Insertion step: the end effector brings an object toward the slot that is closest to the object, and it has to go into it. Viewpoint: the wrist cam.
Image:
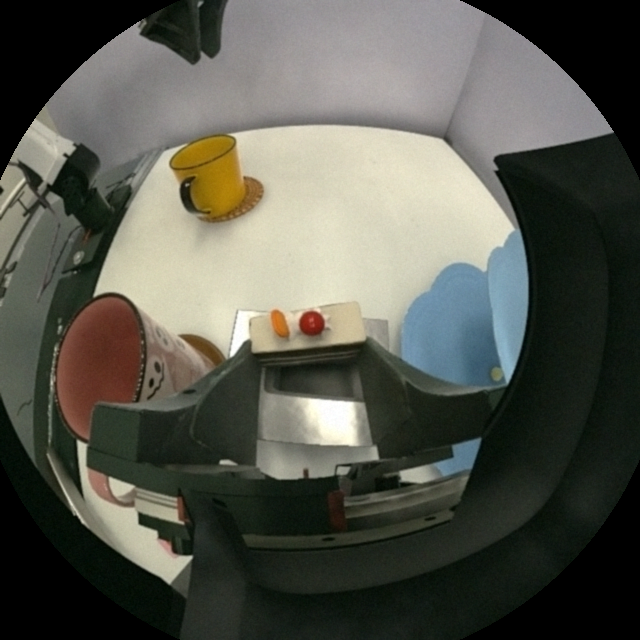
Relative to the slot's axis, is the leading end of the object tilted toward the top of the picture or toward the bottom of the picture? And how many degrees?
down, 1 deg
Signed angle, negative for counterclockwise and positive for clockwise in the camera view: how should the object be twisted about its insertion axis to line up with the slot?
12°
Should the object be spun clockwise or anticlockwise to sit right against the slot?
clockwise
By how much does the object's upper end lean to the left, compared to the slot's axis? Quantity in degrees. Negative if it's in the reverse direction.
-1
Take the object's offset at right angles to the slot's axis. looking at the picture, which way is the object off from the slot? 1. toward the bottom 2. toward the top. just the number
2
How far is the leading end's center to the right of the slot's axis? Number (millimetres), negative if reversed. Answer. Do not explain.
-12.2
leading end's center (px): (306, 346)
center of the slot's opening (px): (324, 375)
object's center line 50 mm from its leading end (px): (306, 315)
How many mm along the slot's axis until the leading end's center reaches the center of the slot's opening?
Can't tell exactly from nearly end-on: about 0 to 12 mm. A side view would help.
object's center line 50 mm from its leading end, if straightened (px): (304, 317)
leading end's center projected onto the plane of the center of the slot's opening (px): (306, 349)
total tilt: 2 deg
